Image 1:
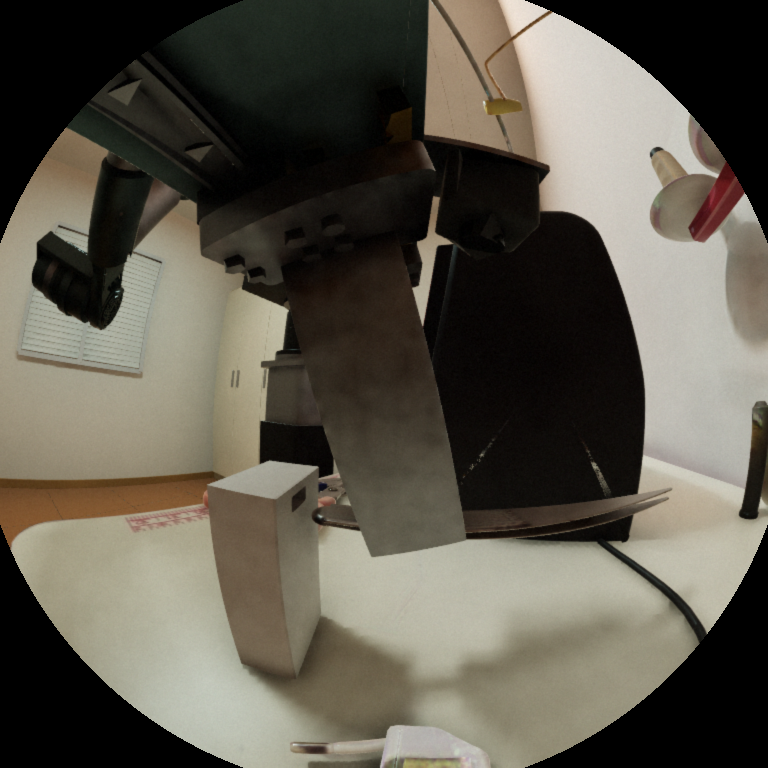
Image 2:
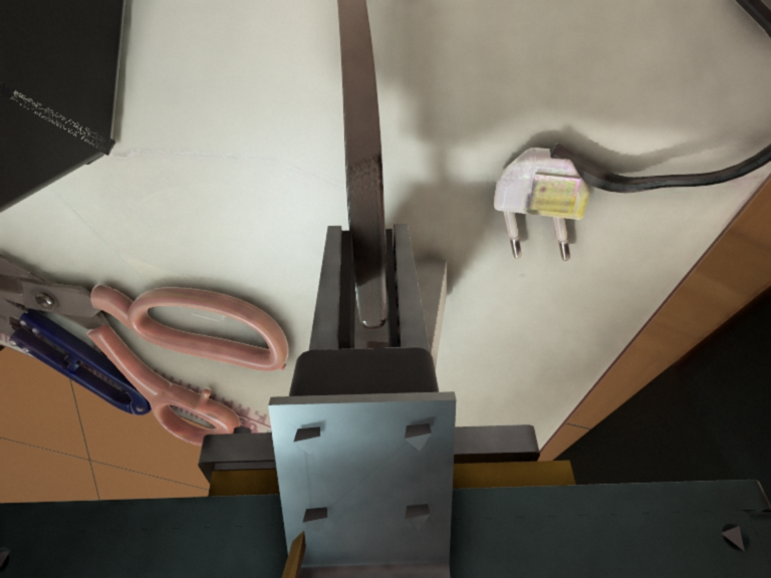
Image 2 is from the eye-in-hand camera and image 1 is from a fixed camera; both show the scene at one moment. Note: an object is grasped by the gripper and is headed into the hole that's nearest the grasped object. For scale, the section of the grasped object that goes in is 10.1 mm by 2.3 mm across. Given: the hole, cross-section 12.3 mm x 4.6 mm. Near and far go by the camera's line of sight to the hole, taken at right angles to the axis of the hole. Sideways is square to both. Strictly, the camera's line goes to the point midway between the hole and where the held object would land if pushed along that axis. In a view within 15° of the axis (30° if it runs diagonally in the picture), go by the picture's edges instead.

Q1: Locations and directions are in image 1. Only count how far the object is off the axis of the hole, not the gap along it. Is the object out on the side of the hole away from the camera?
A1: Yes

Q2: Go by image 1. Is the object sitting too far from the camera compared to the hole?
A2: Yes

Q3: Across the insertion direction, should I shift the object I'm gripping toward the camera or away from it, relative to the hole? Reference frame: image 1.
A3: I should shift it toward the camera.

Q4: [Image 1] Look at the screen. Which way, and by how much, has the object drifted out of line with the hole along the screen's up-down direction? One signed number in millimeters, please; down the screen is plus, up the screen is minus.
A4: +3.4 mm

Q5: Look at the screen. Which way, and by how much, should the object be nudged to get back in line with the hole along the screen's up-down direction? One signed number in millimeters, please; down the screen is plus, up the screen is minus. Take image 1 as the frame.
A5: -3.4 mm
